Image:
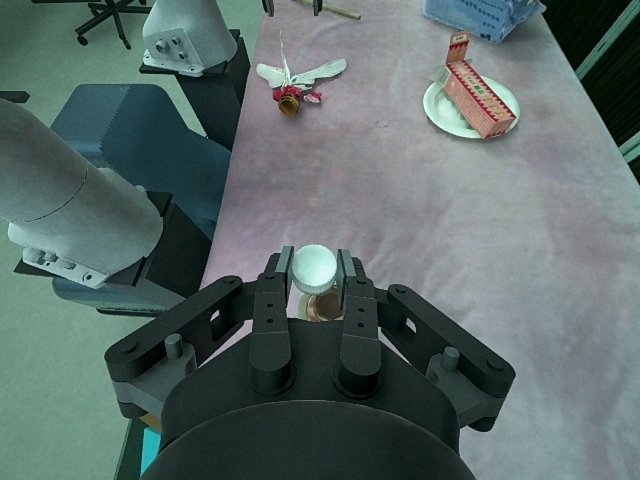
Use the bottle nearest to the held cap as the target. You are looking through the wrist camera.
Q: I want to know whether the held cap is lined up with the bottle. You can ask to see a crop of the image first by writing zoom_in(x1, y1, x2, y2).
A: zoom_in(250, 210, 380, 340)
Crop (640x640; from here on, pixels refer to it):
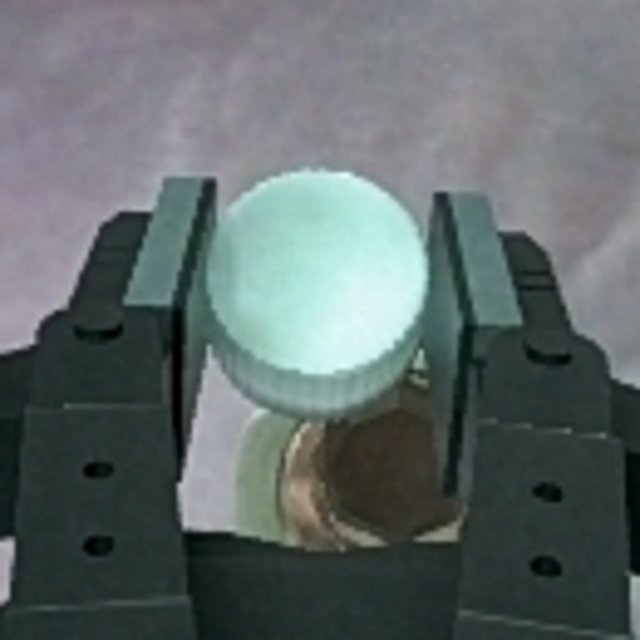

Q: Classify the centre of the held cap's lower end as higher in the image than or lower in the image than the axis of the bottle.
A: higher

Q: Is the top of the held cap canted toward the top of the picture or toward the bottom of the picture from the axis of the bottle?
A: up

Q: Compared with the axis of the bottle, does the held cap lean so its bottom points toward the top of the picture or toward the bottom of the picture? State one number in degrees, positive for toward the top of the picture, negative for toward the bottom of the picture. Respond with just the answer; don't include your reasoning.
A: -4

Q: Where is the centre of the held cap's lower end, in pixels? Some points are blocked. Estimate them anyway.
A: [315, 317]

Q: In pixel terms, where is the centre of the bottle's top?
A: [396, 458]

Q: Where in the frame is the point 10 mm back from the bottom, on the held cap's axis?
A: [316, 287]

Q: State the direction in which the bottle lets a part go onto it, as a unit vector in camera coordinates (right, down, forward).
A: [0.05, 0.43, 0.90]

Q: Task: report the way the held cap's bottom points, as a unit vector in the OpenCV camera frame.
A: [-0.03, 0.49, 0.87]

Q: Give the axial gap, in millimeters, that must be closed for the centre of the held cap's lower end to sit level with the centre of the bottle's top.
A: Unclear from nearly end-on: about 11 to 31 mm. A look from the side would settle it.

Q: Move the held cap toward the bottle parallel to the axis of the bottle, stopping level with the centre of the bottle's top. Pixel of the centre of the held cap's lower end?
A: [323, 352]
